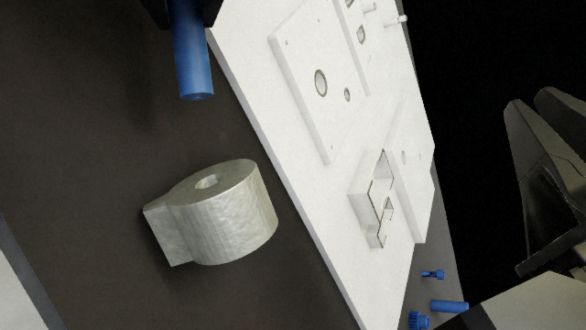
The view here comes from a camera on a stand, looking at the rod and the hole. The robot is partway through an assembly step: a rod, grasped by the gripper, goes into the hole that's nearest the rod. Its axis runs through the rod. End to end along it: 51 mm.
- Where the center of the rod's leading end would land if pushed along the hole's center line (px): (228, 173)
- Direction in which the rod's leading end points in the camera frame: [0.14, 0.99, -0.01]
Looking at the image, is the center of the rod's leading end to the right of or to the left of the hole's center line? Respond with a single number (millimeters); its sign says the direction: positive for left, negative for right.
-8.8
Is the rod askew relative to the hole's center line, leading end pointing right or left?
Left
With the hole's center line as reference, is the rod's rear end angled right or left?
Right
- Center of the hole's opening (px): (210, 180)
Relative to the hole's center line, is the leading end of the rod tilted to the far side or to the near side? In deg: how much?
18 deg to the near side
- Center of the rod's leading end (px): (197, 98)
